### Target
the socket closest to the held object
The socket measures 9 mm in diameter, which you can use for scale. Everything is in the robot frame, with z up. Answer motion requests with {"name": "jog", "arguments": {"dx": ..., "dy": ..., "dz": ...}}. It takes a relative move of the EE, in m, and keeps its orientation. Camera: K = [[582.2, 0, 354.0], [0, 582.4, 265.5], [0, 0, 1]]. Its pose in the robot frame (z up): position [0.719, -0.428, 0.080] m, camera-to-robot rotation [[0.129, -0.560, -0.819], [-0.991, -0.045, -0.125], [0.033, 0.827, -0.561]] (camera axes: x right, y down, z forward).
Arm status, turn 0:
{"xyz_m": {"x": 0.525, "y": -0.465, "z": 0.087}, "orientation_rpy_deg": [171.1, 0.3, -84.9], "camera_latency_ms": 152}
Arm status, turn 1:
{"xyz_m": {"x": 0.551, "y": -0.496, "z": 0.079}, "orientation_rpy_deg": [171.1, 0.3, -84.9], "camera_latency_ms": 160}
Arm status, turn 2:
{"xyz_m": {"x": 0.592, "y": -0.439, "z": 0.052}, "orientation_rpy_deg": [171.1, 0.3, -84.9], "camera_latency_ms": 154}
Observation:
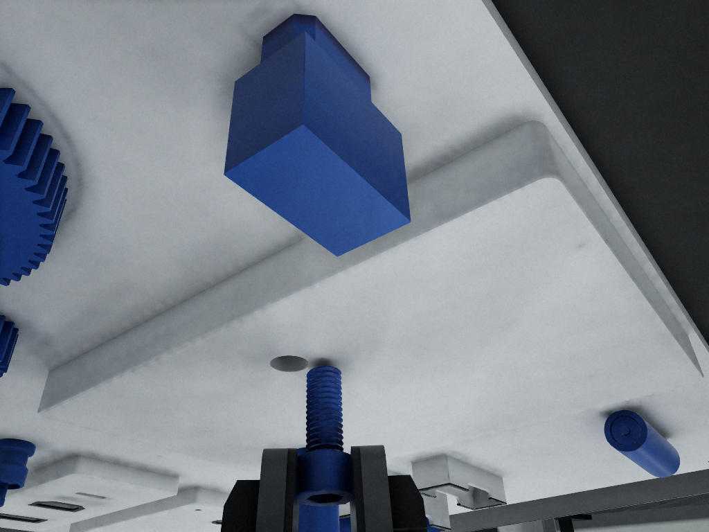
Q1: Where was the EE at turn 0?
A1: {"x": 0.525, "y": -0.465, "z": 0.087}

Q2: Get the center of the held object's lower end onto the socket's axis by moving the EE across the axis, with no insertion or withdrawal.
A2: {"name": "jog", "arguments": {"dx": -0.001, "dy": 0.008, "dz": 0.000}}

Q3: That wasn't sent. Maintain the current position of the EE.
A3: {"name": "jog", "arguments": {"dx": 0.000, "dy": 0.000, "dz": 0.000}}
